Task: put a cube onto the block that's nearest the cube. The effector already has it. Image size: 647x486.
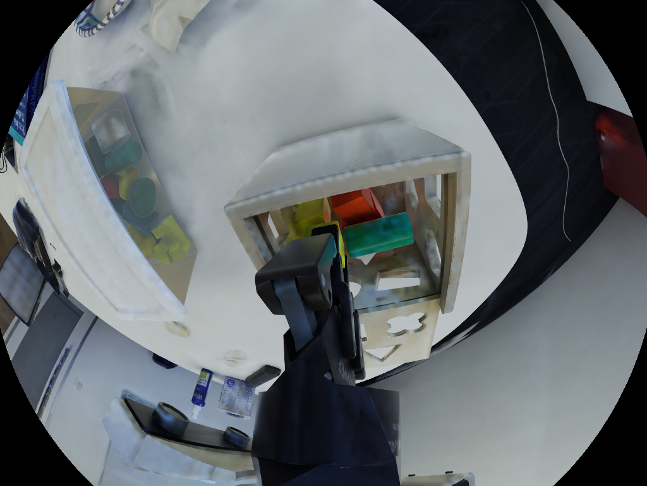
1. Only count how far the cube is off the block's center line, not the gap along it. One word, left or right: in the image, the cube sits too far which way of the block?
right

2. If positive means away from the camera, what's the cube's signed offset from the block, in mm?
-3.2 mm
